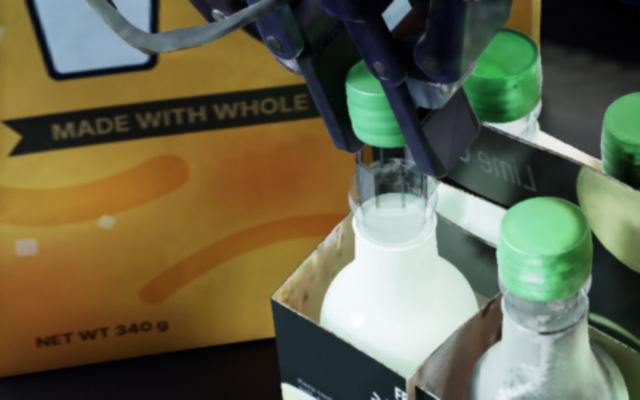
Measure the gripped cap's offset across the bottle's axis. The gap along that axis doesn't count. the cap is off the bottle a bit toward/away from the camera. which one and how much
away, 1.1 mm
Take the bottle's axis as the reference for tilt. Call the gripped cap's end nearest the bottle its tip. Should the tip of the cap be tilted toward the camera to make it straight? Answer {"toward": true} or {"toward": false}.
{"toward": false}
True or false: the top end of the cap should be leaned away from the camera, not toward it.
False
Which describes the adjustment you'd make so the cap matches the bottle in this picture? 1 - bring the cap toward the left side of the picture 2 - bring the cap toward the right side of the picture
1
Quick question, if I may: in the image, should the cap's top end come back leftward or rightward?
It should come back 6° rightward.
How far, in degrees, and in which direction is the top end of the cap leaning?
6° to the left
